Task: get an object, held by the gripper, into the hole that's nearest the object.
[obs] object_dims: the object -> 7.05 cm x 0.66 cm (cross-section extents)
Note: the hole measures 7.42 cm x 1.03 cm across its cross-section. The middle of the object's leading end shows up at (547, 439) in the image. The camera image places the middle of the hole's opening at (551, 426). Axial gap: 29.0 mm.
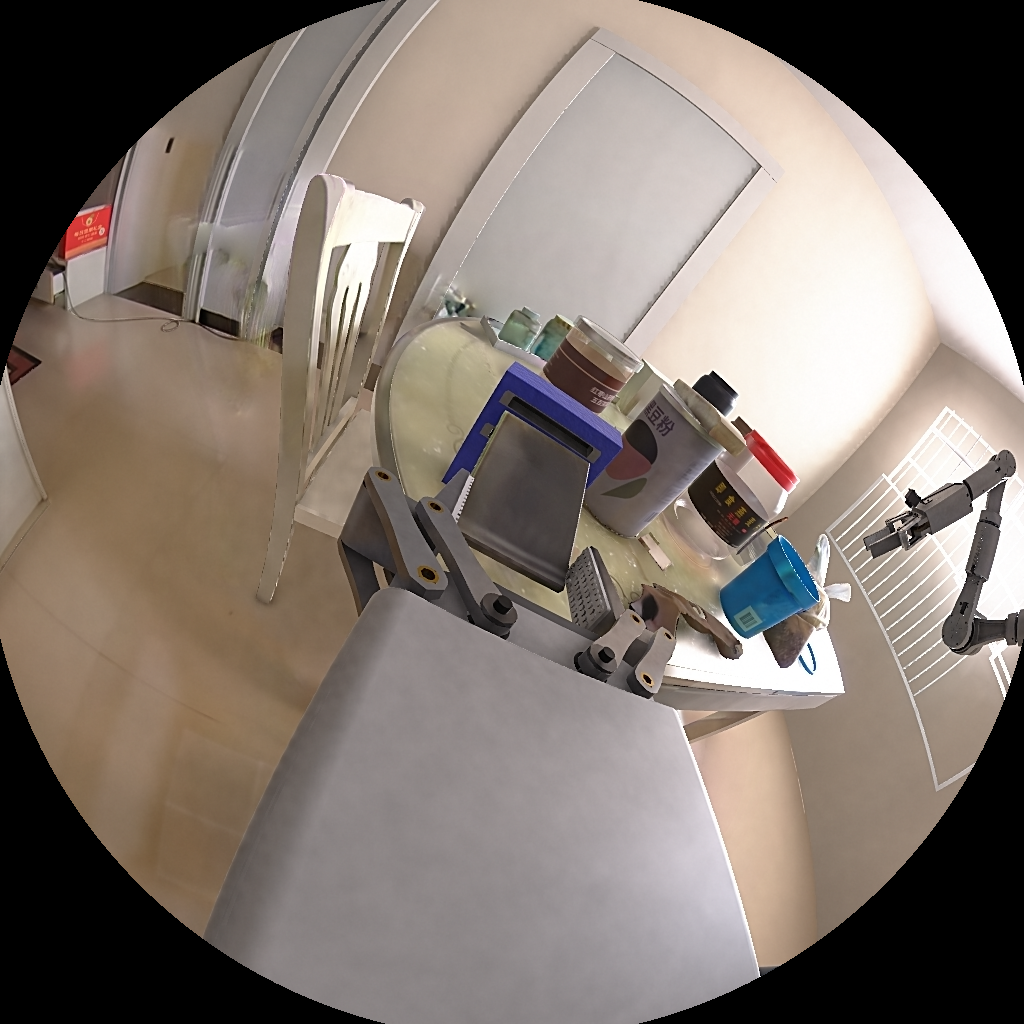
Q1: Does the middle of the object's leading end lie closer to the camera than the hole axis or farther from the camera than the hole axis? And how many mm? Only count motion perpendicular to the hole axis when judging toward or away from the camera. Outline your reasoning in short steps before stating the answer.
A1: Leading end at (547, 439), hole at (551, 426)
Gap along the axis ≈ 29.0 mm
Pushed straight in, it lands at (551, 424)
Its miss has a component of 2.8 px closer to the camera
Scale that way ≈ 1.2 px/mm
Offset = 2.8 / 1.2 = 2.3 mm
So: 2.3 mm closer

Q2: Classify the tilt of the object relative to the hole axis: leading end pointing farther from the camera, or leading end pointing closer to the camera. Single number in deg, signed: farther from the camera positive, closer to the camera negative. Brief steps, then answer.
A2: Leading end at (547, 439)
50 mm back along its center line: (530, 488)
If it were straight, that would be at (536, 474)
The difference has a component of 16.8 px farther from the camera
At about 1.45 px/mm, that's 16.8 / 1.45 = 11.6 mm
Its tail end leans asin(11.6 / 50) = 13° that way, so its leading end points closer to the camera
So: -13

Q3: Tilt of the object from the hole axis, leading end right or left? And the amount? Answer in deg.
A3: 1° right

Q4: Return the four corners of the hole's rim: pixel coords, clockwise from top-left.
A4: (514, 395), (594, 448), (586, 457), (507, 405)

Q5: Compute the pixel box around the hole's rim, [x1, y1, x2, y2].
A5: [507, 395, 594, 457]

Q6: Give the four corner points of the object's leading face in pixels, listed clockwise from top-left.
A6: (506, 409), (590, 463), (585, 468), (501, 415)

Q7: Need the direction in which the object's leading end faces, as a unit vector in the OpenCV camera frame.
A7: [0.27, -0.73, 0.63]
